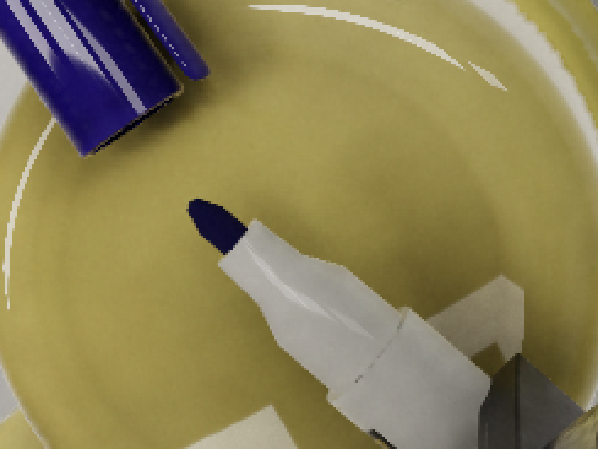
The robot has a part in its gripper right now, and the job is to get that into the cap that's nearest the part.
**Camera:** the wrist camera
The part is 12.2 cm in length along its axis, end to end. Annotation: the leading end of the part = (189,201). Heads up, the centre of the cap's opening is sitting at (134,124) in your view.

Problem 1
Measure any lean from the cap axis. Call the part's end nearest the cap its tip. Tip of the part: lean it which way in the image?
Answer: Right

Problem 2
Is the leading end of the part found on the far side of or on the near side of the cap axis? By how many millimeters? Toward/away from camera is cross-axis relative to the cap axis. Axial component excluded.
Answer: Hard to tell from this view: somewhere between 25 mm to the near side and 4 mm to the far side. I'd look again from closer, or from another side.

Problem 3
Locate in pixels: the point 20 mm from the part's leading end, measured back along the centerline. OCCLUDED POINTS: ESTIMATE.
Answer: (314,308)

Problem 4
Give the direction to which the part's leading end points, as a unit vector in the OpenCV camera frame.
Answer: [-0.76, -0.65, -0.06]

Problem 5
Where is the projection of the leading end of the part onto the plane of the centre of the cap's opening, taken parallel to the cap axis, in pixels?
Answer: (132,120)
